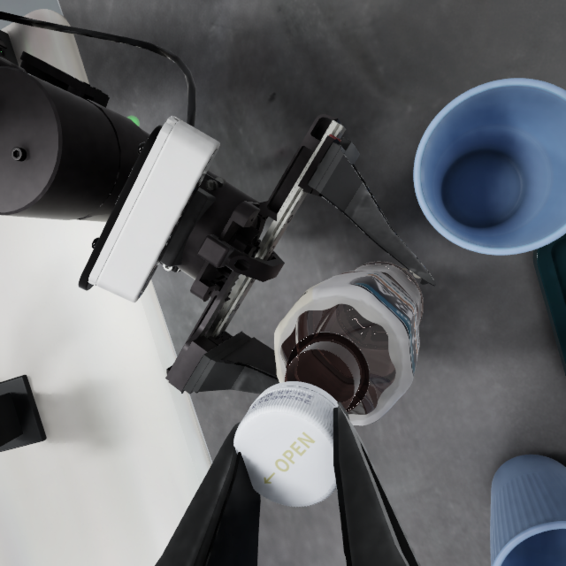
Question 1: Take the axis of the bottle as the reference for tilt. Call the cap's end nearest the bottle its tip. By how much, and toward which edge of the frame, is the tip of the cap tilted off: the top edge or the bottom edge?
8.6° toward the top edge
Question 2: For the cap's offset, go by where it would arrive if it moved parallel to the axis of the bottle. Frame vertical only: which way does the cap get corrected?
Toward the top
